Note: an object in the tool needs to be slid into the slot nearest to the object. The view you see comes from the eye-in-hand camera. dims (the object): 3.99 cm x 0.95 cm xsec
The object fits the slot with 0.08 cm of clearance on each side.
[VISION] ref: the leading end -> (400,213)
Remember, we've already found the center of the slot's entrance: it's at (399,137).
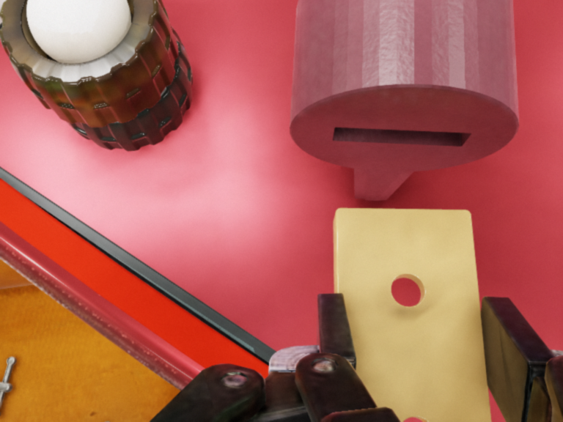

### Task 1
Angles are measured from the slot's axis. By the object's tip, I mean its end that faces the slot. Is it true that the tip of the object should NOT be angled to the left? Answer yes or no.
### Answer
yes
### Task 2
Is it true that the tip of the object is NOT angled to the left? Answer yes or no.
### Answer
no
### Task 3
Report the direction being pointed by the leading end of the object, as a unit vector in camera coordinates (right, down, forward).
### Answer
[0.02, -0.94, 0.34]
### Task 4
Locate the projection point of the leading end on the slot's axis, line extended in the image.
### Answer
(399,213)
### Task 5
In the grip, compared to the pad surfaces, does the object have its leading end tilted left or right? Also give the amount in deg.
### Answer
0 deg
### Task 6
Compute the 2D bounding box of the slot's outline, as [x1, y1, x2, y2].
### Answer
[332, 127, 472, 146]
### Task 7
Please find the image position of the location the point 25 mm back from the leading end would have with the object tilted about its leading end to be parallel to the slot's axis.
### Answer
(399,296)
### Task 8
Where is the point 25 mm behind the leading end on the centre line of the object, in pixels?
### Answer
(404,295)
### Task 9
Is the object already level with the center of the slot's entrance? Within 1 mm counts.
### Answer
No
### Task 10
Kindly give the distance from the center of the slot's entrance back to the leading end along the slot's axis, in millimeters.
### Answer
25
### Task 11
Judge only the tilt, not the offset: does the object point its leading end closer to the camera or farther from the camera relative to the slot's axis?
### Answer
Farther
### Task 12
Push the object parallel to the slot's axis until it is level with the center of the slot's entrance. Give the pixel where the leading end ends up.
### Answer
(400,136)
